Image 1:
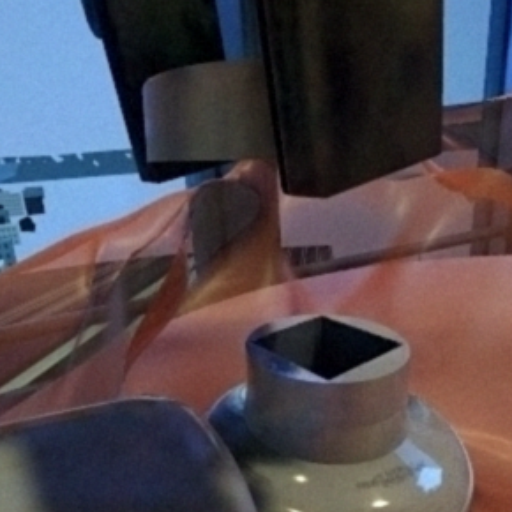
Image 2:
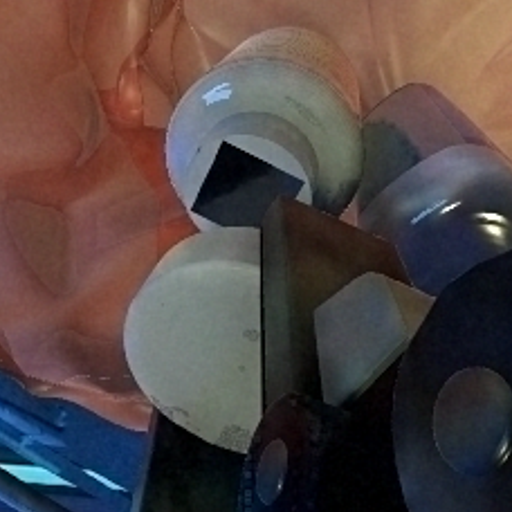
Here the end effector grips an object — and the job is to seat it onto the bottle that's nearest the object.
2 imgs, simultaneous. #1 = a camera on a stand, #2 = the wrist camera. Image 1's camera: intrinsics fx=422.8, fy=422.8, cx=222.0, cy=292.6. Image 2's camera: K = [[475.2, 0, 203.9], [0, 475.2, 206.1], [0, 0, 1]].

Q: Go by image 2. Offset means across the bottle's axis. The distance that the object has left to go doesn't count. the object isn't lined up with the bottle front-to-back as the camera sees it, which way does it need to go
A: forward, toward the camera
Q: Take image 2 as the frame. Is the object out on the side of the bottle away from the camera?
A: Yes
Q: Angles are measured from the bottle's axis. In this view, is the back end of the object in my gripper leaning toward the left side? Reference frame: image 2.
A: Yes
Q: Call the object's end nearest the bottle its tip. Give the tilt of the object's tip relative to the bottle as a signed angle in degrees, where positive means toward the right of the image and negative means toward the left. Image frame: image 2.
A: +2°
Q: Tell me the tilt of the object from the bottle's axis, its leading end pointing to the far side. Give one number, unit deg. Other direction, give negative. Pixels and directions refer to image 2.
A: 2
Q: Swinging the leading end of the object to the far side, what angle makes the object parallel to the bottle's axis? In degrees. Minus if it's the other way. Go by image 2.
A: -2
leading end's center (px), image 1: (267, 158)
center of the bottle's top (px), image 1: (324, 342)
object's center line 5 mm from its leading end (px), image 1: (267, 126)
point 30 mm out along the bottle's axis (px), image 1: (326, 185)
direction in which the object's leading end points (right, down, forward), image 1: [0.02, 0.95, 0.30]
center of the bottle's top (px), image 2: (244, 196)
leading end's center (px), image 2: (249, 324)
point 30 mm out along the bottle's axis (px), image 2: (215, 267)
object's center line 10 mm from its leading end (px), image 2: (237, 363)
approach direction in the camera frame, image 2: [0.26, -0.45, 0.85]
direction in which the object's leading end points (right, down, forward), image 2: [0.28, -0.42, 0.86]
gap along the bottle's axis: 35.2 mm
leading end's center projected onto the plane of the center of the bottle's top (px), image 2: (274, 228)
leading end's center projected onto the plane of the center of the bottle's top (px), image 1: (272, 350)
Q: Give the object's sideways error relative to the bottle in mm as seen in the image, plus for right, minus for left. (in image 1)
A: -9.9 mm
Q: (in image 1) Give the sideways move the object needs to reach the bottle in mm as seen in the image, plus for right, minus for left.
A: +9.9 mm
